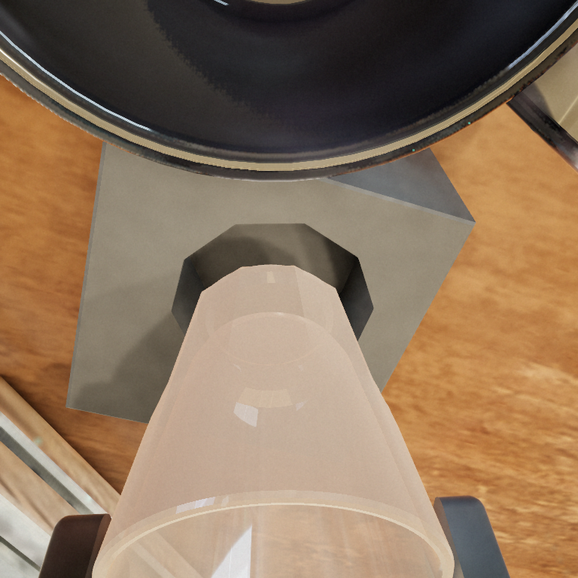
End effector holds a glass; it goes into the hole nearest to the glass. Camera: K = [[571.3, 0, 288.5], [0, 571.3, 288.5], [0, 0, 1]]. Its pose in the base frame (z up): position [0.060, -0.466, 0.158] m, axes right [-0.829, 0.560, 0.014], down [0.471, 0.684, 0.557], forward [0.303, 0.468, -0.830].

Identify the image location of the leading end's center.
x=269, y=321
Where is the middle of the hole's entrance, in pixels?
x=272, y=309
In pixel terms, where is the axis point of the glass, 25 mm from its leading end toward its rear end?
x=271, y=408
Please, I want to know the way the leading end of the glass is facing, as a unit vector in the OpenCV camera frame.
[-0.04, -0.64, 0.77]
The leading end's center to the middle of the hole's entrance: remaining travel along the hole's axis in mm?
4.9 mm
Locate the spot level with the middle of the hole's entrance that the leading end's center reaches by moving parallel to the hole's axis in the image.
x=270, y=309
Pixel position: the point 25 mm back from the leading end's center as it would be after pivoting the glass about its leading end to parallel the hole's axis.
x=267, y=399
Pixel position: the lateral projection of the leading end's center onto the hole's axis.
x=272, y=322
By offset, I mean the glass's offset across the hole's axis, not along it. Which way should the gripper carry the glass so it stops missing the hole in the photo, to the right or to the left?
It should carry it to the right.
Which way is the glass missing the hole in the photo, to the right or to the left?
It's missing it to the left.
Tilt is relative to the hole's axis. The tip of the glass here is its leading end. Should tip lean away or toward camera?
away
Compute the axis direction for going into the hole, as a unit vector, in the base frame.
[0.00, 0.00, -1.00]
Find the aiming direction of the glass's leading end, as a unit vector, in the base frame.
[-0.04, -0.10, -0.99]
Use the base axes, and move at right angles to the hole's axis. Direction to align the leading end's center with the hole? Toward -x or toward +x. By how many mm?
0.4 mm -x
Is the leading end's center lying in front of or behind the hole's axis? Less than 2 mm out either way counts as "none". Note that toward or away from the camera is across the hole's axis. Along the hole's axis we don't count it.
none
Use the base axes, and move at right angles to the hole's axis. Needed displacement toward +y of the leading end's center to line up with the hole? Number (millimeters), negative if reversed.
0.5
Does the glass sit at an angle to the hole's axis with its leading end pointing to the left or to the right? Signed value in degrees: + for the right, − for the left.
-2
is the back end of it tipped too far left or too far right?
right
